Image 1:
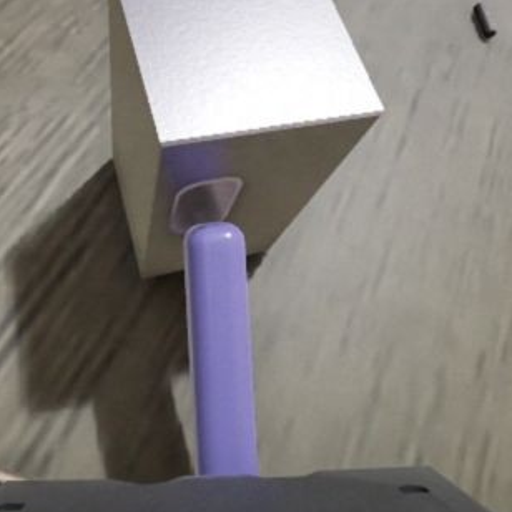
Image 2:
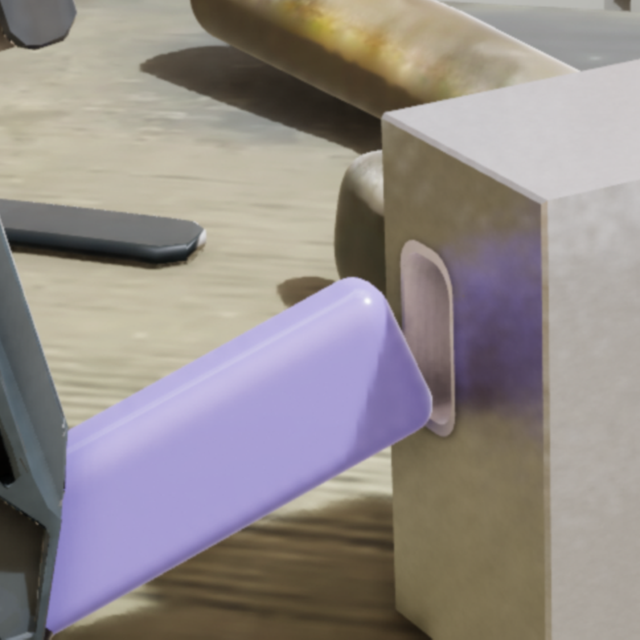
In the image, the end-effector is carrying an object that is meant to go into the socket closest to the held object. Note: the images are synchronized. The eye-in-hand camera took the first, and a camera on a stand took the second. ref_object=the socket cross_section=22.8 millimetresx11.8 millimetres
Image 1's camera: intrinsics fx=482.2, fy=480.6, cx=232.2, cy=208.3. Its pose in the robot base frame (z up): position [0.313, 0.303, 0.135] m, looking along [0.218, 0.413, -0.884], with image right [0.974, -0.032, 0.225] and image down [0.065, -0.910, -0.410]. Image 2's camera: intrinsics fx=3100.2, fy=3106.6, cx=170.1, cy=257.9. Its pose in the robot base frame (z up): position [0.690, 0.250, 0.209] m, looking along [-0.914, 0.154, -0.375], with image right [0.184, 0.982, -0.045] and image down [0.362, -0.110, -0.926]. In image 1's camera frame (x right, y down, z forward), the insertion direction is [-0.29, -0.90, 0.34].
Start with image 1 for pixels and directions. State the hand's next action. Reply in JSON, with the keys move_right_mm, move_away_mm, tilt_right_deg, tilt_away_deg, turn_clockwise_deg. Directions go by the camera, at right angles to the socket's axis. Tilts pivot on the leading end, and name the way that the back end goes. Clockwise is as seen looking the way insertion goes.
{"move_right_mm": -0.7, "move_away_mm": 0.5, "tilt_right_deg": 13, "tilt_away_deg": -19, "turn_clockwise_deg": 7}
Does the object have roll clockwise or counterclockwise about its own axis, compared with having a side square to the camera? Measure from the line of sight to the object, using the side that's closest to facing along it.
clockwise
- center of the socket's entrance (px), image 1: (202,208)
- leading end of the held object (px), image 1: (210,223)
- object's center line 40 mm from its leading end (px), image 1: (221,421)
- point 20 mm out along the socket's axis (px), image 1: (230,300)
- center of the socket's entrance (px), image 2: (427,338)
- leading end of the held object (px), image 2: (403,341)
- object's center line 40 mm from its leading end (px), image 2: (135,490)
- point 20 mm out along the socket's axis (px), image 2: (292,371)
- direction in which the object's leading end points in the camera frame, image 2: [0.87, -0.48, 0.11]
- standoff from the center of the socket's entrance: 3.9 mm
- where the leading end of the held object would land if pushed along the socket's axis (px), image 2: (429,335)
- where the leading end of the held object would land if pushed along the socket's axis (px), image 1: (205,206)
